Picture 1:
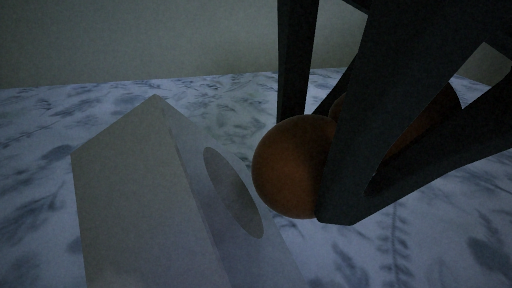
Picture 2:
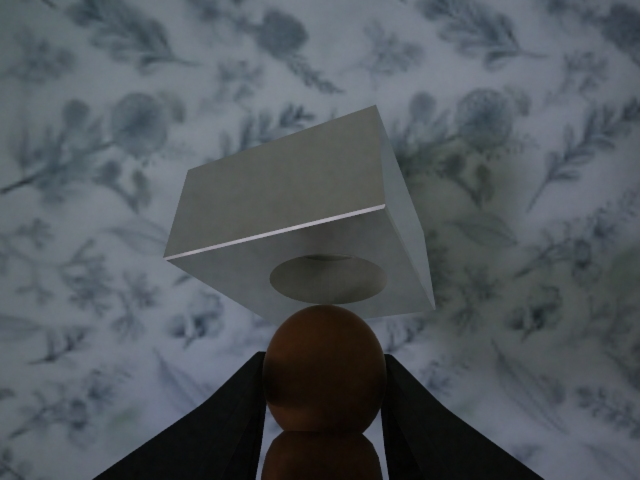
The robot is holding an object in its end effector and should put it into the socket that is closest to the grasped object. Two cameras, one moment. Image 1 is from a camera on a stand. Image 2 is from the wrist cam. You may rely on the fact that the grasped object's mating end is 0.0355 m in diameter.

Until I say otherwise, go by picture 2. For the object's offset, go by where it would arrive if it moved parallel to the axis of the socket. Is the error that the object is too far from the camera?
Yes
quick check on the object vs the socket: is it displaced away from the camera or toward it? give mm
away from the camera, 6.3 mm
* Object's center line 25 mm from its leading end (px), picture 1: [318, 158]
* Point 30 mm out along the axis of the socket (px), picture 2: [327, 385]
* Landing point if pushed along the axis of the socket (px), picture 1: [244, 201]
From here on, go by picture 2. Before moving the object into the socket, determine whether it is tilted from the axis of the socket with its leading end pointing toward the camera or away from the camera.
Toward
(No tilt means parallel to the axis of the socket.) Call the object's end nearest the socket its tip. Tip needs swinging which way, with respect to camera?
Away from the camera.
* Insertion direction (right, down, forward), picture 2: [0.02, -0.85, 0.53]
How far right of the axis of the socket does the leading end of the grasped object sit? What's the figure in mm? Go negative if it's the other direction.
-0.7
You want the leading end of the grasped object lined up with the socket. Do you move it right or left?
Right
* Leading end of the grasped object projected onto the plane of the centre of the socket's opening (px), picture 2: [326, 290]
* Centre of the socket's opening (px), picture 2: [328, 282]
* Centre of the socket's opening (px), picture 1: [235, 190]
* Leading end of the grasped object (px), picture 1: [257, 192]
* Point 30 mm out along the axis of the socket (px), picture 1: [308, 143]
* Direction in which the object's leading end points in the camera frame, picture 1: [-0.86, 0.50, 0.08]
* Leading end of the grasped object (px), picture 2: [325, 307]
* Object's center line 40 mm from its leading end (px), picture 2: [322, 453]
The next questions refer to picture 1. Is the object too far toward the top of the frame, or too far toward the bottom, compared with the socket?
Too far toward the bottom
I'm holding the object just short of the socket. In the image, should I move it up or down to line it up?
up
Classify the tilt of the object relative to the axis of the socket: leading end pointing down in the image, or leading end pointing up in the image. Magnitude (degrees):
Up, 3°
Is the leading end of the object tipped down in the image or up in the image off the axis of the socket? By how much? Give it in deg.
Up, 3°
